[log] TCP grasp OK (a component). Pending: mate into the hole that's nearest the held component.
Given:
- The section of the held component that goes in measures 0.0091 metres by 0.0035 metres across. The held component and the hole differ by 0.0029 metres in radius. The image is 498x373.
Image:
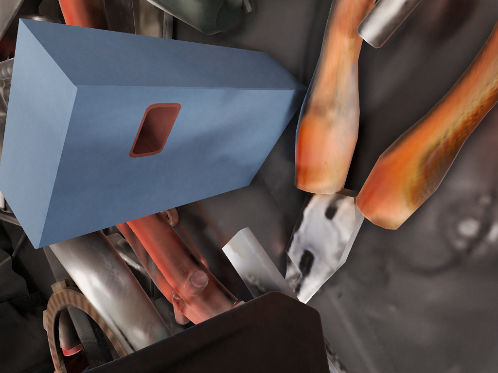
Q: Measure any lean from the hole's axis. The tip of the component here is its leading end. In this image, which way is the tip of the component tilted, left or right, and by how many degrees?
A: Right, 6 degrees

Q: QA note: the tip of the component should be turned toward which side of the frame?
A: Left

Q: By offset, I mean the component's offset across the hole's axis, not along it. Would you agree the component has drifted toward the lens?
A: No
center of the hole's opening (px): (155, 130)
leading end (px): (234, 238)
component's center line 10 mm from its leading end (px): (258, 272)
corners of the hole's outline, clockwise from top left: (149, 107), (179, 106), (160, 150), (131, 155)
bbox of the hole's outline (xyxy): [131, 106, 179, 155]
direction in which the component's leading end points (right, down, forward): [-0.57, -0.77, 0.29]
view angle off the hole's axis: 54°
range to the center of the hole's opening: 10.1 cm
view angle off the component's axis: 78°
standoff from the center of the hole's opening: 33.1 mm
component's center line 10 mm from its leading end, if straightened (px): (261, 269)
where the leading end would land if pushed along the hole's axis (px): (159, 150)
